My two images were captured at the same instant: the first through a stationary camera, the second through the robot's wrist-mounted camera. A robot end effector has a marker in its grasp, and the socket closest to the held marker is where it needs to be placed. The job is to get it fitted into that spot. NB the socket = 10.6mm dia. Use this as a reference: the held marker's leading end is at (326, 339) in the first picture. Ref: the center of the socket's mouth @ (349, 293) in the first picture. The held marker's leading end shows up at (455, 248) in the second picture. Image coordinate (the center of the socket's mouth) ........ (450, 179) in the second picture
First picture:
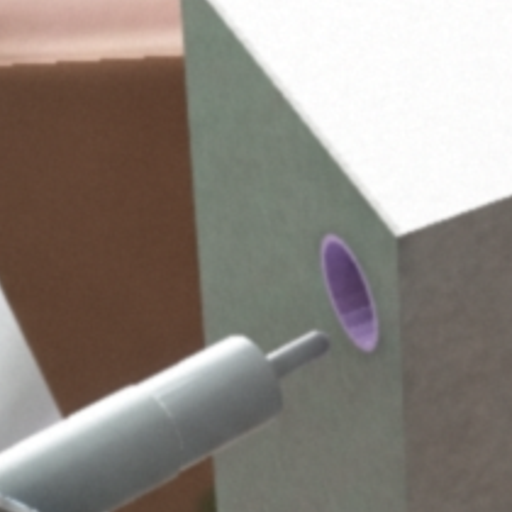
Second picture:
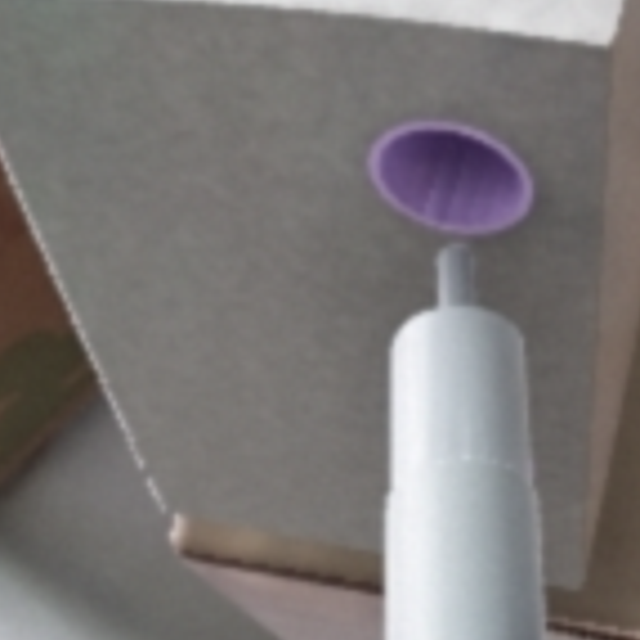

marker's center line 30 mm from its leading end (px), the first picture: (84, 468)
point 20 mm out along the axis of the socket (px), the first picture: (161, 361)
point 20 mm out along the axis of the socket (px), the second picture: (379, 412)
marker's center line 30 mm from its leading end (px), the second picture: (466, 610)
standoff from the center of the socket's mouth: 3.0 mm
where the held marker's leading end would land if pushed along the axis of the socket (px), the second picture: (465, 216)
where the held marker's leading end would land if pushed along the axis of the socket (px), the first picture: (354, 329)
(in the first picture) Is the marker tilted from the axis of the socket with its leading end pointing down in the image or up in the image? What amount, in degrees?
up, 6.6°
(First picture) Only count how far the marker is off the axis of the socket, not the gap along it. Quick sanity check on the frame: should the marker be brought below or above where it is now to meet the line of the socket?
Above
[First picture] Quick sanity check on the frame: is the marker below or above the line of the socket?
Below
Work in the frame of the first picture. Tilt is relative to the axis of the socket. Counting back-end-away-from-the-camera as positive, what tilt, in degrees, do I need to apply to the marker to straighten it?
14.1 degrees
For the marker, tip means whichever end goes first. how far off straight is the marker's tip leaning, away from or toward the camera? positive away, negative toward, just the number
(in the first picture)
+14.1°
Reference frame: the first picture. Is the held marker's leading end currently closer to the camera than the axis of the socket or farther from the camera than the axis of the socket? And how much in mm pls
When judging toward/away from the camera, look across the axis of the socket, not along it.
farther, 2.2 mm
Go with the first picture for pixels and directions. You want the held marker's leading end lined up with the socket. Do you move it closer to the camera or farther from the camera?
closer
